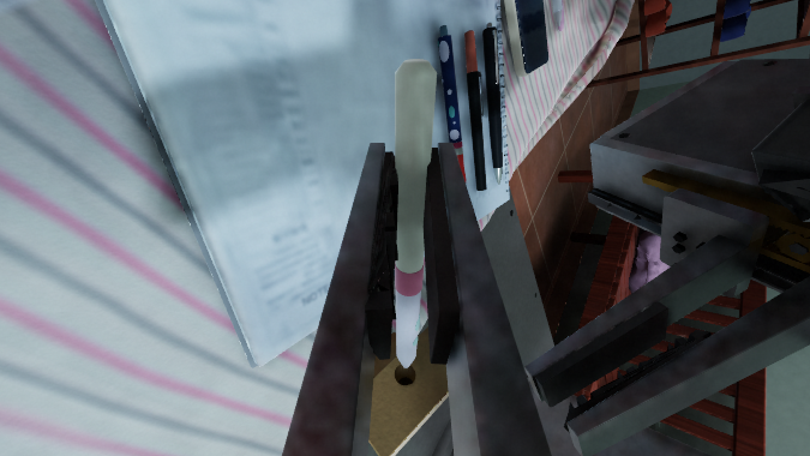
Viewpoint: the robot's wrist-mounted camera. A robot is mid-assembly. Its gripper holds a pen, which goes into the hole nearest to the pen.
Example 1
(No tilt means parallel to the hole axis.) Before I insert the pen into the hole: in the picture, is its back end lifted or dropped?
Lifted
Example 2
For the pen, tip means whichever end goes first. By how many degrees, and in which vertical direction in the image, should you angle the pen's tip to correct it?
11.4° up
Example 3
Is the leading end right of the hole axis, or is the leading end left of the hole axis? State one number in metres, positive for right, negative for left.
0.001
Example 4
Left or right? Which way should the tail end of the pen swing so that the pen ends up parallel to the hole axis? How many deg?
1.9° left
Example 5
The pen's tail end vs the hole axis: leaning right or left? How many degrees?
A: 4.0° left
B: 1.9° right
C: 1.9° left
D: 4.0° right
B
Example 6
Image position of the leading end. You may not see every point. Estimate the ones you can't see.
[405, 365]
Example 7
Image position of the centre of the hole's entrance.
[405, 374]
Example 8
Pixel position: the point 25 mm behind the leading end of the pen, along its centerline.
[406, 339]
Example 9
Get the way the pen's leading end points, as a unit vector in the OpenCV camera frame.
[0.02, 0.75, 0.66]
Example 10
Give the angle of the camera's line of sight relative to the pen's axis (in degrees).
24.0
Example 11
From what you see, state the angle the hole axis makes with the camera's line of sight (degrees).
11.1
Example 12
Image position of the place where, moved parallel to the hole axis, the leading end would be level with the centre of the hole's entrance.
[406, 374]
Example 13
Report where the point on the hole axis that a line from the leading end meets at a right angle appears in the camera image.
[404, 365]
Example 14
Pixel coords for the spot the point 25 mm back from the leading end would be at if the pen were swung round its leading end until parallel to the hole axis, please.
[405, 350]
